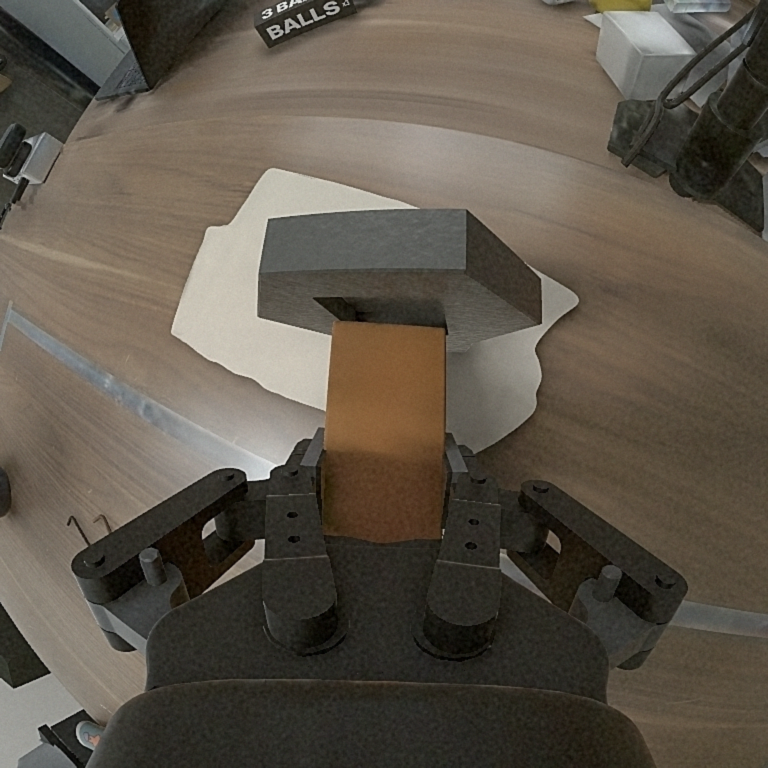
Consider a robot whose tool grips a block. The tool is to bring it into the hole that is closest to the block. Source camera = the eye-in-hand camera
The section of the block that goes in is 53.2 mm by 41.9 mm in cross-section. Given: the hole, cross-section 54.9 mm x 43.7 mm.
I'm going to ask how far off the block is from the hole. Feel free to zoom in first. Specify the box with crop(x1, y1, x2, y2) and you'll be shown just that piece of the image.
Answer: crop(210, 290, 540, 620)
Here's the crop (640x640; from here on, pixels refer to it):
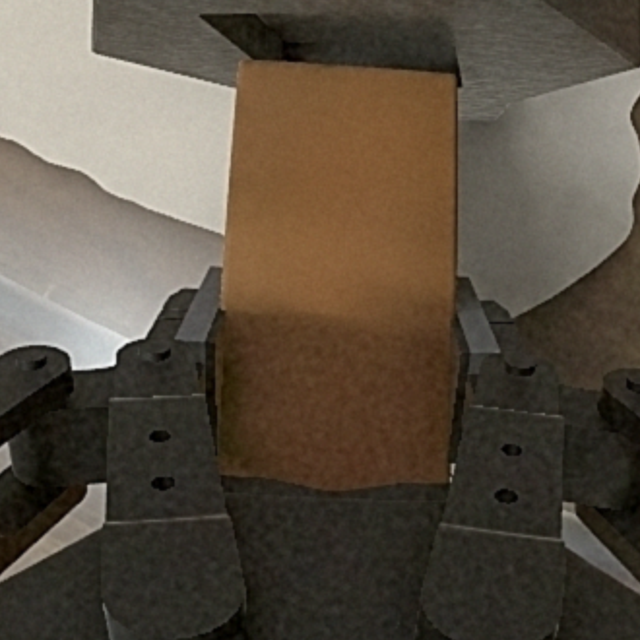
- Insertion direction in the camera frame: [0.07, -0.99, 0.08]
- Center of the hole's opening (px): [348, 55]
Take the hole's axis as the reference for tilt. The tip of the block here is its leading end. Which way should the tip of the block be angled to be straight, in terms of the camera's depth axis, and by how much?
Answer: Toward the camera, 9°
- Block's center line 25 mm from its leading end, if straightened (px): [337, 222]
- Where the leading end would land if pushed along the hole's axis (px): [348, 73]
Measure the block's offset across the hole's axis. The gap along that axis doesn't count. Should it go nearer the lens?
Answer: Yes
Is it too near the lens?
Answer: No
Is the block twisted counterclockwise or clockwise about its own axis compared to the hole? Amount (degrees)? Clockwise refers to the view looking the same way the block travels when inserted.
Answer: Clockwise, 11°
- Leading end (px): [345, 108]
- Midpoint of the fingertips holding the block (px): [337, 326]
